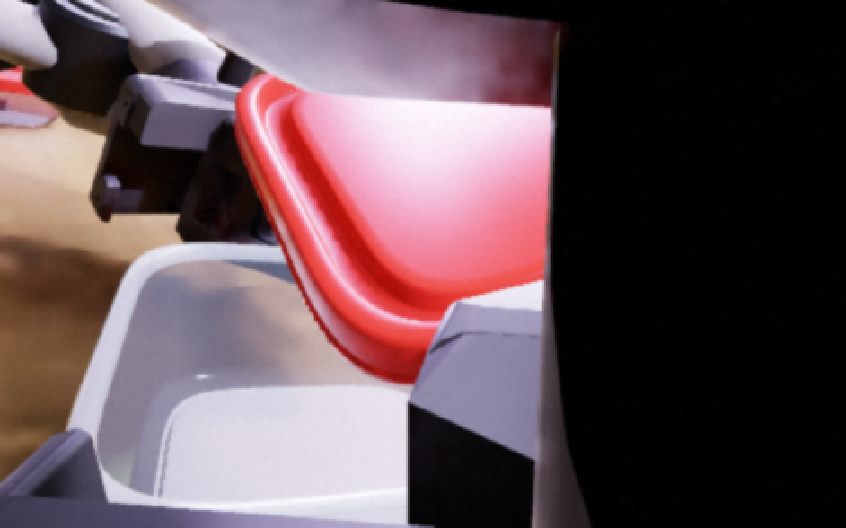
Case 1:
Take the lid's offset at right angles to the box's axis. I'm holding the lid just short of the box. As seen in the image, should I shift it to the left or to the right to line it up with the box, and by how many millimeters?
To the left, 26.0 mm
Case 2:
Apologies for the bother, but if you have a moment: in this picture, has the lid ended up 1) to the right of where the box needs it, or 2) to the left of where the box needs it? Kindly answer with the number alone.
1
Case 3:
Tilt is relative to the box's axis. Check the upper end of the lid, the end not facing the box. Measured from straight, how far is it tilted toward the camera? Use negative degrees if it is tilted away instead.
22.2°
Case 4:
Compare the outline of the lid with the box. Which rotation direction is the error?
Counterclockwise
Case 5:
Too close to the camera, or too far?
Too far.
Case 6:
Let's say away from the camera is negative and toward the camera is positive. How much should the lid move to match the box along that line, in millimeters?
+15.8 mm
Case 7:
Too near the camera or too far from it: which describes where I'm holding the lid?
Too far from it.
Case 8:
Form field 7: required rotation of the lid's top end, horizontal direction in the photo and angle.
Right, 11.9°
